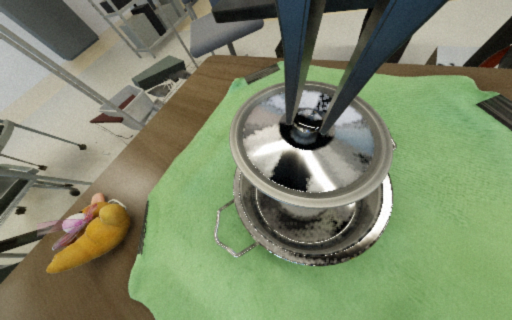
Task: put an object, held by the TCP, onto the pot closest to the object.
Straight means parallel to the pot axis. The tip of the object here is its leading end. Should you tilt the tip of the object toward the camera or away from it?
away
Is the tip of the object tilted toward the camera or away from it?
toward
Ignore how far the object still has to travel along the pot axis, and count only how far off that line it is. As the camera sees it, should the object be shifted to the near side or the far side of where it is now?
the near side
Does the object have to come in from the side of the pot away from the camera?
Yes
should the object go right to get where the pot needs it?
no
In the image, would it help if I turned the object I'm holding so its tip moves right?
Yes
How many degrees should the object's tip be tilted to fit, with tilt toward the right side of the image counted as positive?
10.7°
